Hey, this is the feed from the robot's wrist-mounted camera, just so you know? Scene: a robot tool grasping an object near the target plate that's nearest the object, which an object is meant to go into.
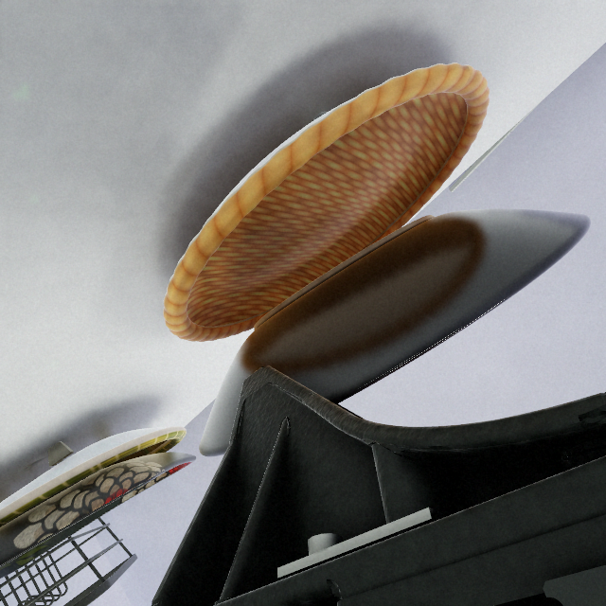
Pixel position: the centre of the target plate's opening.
(335, 237)
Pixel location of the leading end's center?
(340, 272)
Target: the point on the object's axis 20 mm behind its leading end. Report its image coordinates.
(361, 305)
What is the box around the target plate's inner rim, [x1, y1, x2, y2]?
[185, 91, 476, 335]
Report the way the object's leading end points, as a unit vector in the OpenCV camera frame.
[-0.53, -0.85, 0.05]
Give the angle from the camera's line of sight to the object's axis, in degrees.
86
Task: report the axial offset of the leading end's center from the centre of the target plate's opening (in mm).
13.9
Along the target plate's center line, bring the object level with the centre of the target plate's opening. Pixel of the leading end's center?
(324, 251)
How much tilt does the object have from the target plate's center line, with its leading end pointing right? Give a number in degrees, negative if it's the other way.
5
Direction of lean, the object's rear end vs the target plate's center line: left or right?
Left
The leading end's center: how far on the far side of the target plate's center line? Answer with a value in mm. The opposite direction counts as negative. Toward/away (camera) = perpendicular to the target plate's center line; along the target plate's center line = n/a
9.3
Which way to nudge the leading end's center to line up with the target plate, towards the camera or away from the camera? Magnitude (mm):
9.3 mm towards
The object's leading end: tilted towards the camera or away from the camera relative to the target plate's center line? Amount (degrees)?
8 degrees towards
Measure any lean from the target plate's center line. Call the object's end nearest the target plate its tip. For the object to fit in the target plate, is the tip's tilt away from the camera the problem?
No
